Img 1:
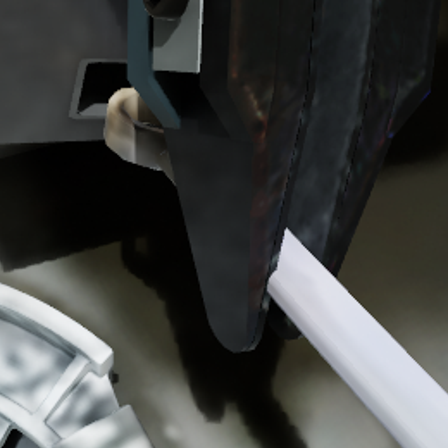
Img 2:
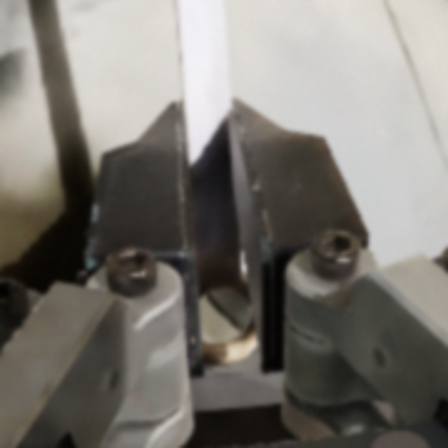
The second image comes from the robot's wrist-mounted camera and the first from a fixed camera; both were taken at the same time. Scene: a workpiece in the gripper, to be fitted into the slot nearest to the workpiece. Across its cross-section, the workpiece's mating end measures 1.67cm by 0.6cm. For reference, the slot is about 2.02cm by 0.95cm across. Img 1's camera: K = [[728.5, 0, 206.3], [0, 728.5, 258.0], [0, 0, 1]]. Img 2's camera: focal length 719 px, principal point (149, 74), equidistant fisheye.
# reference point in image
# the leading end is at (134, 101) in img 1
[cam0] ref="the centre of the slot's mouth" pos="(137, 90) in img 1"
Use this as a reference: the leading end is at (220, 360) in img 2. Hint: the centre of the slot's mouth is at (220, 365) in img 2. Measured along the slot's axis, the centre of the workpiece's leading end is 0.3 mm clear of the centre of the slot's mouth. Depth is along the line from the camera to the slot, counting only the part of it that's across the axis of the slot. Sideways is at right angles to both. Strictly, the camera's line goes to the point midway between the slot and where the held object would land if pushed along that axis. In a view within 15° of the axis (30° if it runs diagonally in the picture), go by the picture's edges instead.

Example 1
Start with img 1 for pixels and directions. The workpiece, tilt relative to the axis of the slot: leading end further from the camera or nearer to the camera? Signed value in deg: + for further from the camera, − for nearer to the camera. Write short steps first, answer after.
If it were straight, the workpiece would be seen about 41° from end-on
It's seen about 40° from end-on
Its tail end leans 41 - 40 = 1° nearer to the camera, so its leading end points further from the camera
So: +1

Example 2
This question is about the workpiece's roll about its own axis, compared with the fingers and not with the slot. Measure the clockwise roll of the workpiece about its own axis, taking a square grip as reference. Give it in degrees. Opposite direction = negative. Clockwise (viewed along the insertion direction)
-4

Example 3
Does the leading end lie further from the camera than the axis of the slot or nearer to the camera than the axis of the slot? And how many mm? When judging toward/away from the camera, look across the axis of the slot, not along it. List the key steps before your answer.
Img 1: leading end at (134, 101), slot at (137, 90)
Img 2: leading end at (220, 360), slot at (220, 365)
Let g be the gap along the axis, d the offset away from img 1's camera, and s the offset to the right in img 1
s ≈ -1.6 mm
In img 1 it looks 1.0 mm out along the axis: 0.65 g + 0.76 d + 0.01 s = 1.0
In img 2 it looks 0.9 mm out along the axis: 0.95 g + 0.2 d - 0.26 s = 0.9
Solving: g = 0.3 mm, d = 1.1 mm
So: 1.1 mm further

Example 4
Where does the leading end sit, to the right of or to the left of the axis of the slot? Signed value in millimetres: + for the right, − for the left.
-1.6
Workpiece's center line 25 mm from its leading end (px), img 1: (212, 186)
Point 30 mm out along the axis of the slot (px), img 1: (236, 195)
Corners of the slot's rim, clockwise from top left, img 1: (87, 61), (195, 64), (180, 114), (75, 116)
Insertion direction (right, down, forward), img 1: [-0.52, -0.62, 0.59]
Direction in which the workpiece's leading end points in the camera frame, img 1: [-0.51, -0.62, 0.60]
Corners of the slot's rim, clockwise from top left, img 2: (164, 361), (273, 352), (280, 368), (163, 378)
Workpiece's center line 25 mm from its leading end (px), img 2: (213, 226)
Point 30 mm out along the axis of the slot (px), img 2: (208, 201)
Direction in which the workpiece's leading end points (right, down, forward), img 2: [0.06, 1.00, -0.07]
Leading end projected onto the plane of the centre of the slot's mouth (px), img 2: (221, 362)
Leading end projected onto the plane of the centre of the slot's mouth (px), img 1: (133, 100)
